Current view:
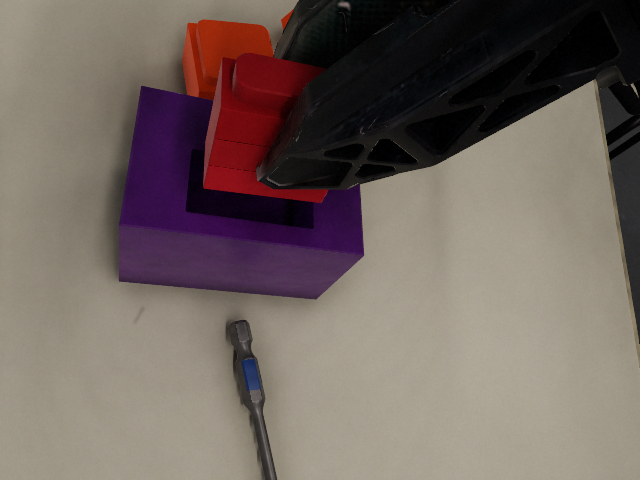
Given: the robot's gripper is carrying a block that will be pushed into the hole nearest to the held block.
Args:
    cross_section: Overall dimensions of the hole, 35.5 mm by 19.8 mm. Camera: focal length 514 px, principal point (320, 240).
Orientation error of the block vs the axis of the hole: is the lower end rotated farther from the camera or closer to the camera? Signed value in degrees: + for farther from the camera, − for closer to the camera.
-5.3
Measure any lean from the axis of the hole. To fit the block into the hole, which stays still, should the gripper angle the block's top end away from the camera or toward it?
Angle the top end 5.3 degrees toward the camera.
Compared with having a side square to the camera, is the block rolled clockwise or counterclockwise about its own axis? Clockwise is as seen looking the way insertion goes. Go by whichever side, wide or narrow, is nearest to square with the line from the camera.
counterclockwise
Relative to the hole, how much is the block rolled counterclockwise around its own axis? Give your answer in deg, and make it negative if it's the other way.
1.2
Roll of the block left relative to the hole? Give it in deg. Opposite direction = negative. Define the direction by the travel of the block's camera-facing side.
-1.2
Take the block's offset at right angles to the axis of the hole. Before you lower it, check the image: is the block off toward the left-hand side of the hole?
No
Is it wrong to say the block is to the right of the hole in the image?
No
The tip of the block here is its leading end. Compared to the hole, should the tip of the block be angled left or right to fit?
Left.
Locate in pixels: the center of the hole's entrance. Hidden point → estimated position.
(253, 189)
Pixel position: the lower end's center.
(263, 172)
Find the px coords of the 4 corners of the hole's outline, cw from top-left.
(191, 148), (312, 169), (313, 229), (185, 211)
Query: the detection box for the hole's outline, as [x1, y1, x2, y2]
[185, 148, 313, 229]
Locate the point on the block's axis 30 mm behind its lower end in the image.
(294, 89)
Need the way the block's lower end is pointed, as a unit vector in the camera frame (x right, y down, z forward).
[-0.31, 0.49, 0.81]
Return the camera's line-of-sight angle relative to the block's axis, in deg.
39.6°
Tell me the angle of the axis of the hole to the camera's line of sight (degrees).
32.1°
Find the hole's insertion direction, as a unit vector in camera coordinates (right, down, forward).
[-0.33, 0.40, 0.85]
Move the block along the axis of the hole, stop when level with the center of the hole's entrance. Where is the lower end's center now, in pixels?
(255, 189)
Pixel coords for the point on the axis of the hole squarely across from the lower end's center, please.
(261, 172)
